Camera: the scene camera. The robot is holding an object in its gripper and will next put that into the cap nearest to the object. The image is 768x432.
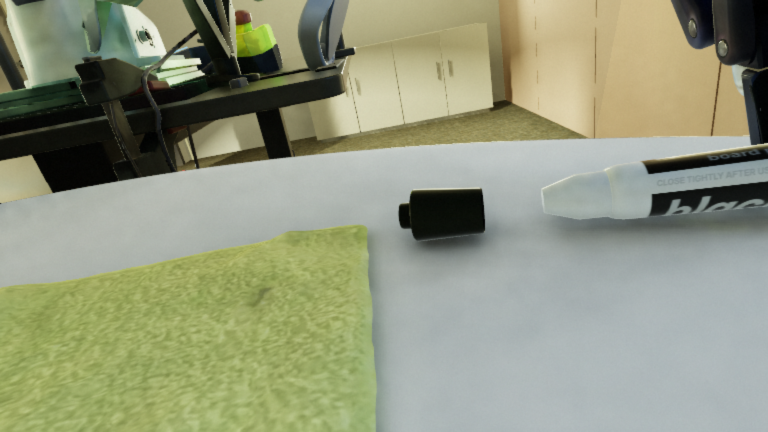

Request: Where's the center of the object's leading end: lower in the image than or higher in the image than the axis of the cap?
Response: Higher
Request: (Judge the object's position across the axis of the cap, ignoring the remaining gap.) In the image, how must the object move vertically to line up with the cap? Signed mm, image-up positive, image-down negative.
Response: -2 mm
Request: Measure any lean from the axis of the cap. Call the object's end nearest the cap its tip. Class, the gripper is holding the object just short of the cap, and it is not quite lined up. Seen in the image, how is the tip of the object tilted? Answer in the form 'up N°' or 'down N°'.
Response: down 2°
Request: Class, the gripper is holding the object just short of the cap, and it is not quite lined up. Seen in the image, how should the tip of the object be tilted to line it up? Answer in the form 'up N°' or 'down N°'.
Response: up 2°
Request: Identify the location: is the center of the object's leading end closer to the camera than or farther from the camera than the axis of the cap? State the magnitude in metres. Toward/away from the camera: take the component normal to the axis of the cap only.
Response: Hard to tell from this view: probably between 0.002 m closer and 0.023 m farther. I'd look again from closer, or from another side.
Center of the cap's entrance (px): (482, 210)
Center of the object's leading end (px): (542, 200)
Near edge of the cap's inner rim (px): (481, 210)
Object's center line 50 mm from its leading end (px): (725, 179)
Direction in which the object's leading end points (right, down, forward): [-0.95, 0.11, 0.29]
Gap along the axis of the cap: 0.019 m
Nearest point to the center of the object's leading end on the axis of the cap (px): (544, 206)
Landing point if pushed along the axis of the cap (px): (482, 205)
